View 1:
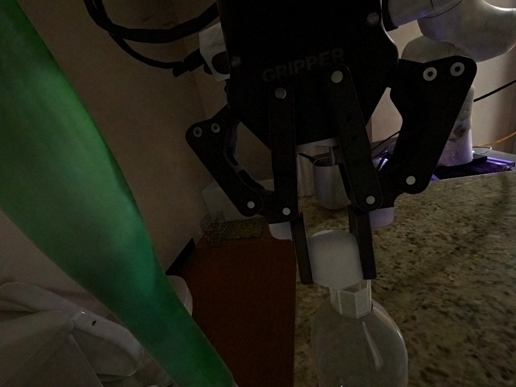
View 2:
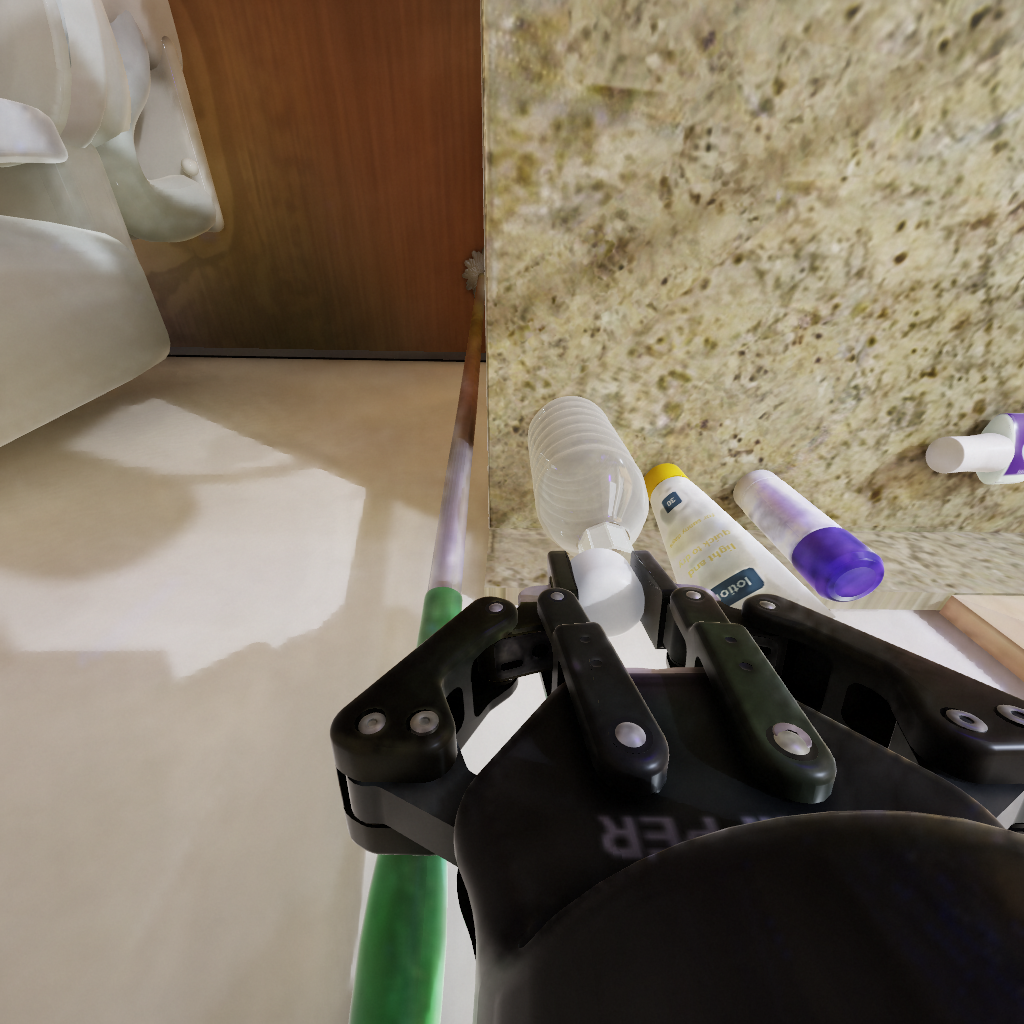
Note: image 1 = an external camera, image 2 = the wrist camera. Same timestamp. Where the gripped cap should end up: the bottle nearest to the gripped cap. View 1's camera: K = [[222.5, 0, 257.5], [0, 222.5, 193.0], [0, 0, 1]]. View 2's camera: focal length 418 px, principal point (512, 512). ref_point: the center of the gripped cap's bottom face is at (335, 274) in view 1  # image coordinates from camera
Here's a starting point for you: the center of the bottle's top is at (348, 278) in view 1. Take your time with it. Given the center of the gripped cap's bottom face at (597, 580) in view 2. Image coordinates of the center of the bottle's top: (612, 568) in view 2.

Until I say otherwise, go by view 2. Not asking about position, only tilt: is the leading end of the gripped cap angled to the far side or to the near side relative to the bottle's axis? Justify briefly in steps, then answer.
If it were straight, the gripped cap would be seen about 41° from end-on
It's seen about 27° from end-on
Its rear end leans 41 - 27 = 14° to the near side, so its leading end points to the far side
So: Far side

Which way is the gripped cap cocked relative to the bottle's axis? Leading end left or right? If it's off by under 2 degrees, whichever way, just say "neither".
Left

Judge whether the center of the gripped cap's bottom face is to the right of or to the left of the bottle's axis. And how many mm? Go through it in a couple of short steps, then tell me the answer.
Leading end at (597, 580), bottle at (612, 568)
Gap along the axis ≈ 5.6 mm
Pushed straight on, it lands at (595, 572)
Its miss has a component of 17.7 px left
Scale that way ≈ 2.44 px/mm
Offset = 17.7 / 2.44 = 7.3 mm
So: Left, 7.3 mm

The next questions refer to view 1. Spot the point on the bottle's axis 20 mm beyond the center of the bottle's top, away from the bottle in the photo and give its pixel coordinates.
(346, 250)

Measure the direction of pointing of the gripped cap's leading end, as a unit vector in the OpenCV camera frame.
[0.18, 0.98, 0.11]

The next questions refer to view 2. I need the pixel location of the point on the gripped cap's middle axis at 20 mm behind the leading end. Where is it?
(607, 604)

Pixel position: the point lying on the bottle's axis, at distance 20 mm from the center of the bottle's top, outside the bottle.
(623, 602)

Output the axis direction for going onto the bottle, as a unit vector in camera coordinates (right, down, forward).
[0.00, -0.51, 0.86]

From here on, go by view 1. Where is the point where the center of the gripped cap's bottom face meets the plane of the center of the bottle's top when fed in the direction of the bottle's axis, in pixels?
(336, 281)
